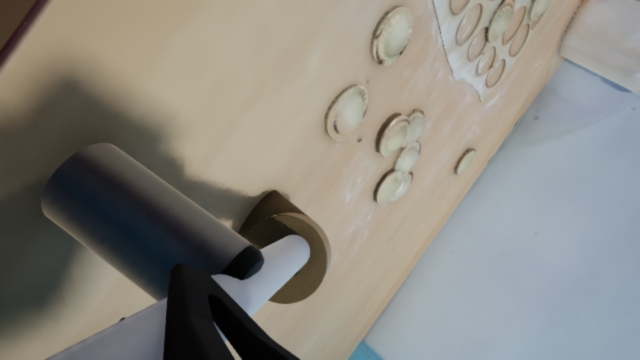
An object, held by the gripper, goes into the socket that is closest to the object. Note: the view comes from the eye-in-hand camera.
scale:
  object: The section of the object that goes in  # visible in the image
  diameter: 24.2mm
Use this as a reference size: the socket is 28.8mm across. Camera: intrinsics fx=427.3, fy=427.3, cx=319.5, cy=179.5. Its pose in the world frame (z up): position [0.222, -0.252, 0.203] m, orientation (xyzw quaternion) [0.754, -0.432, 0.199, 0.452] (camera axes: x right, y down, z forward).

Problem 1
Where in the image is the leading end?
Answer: (293, 251)
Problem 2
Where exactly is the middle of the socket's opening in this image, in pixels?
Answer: (283, 259)
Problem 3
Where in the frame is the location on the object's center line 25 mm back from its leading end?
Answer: (285, 257)
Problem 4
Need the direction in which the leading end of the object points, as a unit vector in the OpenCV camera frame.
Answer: [0.15, 0.01, 0.99]
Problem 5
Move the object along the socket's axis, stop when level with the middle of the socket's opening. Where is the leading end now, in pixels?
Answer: (294, 250)
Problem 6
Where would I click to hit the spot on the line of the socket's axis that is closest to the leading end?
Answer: (282, 260)
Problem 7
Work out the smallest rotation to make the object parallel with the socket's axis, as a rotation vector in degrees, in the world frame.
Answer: [1, 0, 1]
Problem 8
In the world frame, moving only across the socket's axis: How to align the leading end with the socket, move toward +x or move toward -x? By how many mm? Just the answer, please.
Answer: 10.4 mm -x
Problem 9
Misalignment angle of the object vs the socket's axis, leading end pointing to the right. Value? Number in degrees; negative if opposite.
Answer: 0
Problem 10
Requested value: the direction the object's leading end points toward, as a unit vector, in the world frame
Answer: [-0.02, -0.92, -0.39]
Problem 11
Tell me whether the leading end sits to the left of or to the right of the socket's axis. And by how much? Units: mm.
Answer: 8.6 mm right
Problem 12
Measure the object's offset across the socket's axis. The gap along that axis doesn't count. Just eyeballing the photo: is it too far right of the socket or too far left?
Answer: It's too far right.
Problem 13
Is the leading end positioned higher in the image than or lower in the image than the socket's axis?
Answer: higher
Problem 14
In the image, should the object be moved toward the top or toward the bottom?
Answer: Bottom
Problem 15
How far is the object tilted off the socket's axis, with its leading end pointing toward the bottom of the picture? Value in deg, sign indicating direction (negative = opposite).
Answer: 1
